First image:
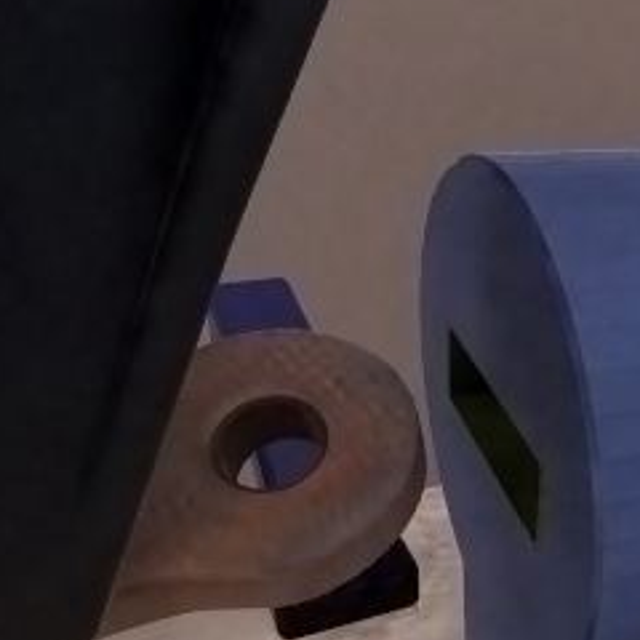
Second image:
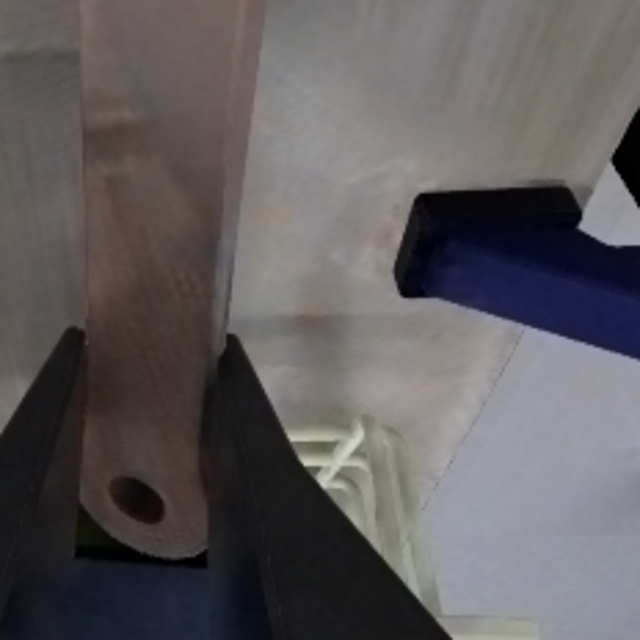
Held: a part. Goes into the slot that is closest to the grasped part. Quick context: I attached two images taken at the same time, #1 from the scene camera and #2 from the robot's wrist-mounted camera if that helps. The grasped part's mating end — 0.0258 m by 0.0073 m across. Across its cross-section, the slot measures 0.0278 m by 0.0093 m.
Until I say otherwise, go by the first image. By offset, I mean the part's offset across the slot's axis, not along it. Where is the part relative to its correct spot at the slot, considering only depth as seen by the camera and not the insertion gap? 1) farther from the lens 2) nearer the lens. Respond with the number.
2
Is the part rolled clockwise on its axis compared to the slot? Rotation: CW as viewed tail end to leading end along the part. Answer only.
Yes
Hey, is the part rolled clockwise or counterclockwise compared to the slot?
Clockwise
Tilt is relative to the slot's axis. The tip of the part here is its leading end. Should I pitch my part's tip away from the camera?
Yes.
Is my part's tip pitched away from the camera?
No.
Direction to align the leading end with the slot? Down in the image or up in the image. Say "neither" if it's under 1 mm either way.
Down
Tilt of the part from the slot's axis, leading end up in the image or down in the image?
Up
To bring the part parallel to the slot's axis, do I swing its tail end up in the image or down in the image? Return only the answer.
Up
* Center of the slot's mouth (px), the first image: (489, 426)
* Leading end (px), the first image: (416, 414)
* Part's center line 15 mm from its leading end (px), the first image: (257, 468)
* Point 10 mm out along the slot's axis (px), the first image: (389, 442)
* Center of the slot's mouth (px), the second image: (145, 538)
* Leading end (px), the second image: (145, 535)
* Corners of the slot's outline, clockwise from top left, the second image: (71, 509), (223, 521), (224, 570), (66, 556)
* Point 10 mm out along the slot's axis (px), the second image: (147, 513)
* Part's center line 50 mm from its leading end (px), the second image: (157, 296)
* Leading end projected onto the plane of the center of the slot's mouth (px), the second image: (144, 553)
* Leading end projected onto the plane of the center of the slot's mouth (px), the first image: (490, 403)
